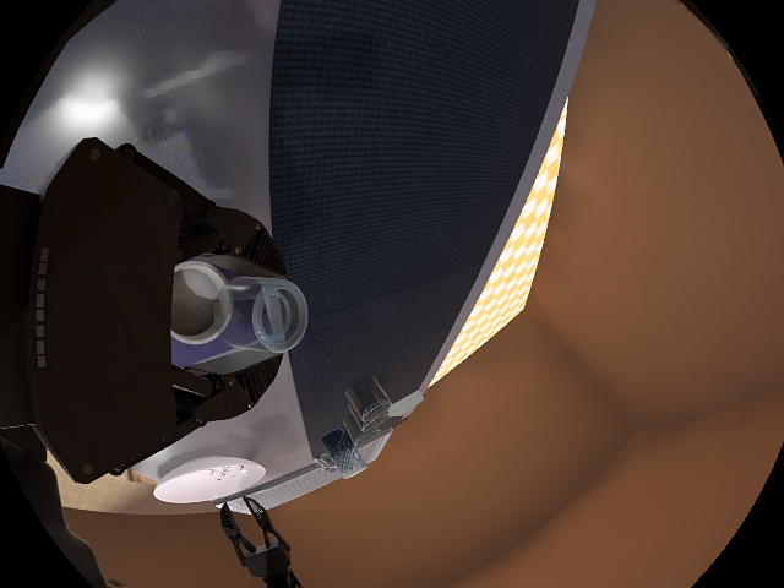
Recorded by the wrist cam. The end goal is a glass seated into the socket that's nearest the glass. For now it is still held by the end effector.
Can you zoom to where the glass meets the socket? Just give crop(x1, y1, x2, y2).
crop(140, 200, 380, 440)
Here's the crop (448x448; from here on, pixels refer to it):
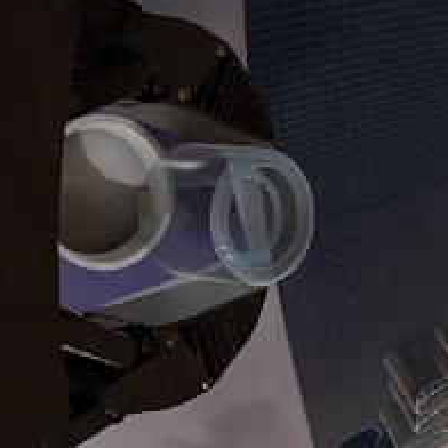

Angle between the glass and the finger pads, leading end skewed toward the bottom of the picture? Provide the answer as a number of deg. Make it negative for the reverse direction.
0

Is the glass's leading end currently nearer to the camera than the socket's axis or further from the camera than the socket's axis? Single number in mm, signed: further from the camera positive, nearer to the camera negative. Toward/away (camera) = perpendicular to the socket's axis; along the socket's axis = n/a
33.6

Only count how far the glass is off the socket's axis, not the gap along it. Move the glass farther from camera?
No

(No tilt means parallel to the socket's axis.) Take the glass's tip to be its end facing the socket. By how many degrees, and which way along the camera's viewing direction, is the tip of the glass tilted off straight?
13° toward the camera

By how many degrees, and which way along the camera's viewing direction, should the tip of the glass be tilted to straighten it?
13° away from the camera

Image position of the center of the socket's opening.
(105, 192)

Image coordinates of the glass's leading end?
(194, 210)

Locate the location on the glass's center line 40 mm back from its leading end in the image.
(263, 217)

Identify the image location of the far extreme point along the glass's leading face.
(244, 215)

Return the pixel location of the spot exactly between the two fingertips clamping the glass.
(243, 214)

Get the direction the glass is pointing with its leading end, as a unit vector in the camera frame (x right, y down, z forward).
[-0.89, -0.01, 0.45]

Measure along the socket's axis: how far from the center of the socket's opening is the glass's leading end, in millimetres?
Can't tell exactly from nearly end-on: roughly 0 to 19 mm. A look from the side would help.

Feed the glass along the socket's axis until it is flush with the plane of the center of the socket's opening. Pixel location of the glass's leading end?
(185, 209)

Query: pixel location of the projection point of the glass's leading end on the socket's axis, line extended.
(110, 193)
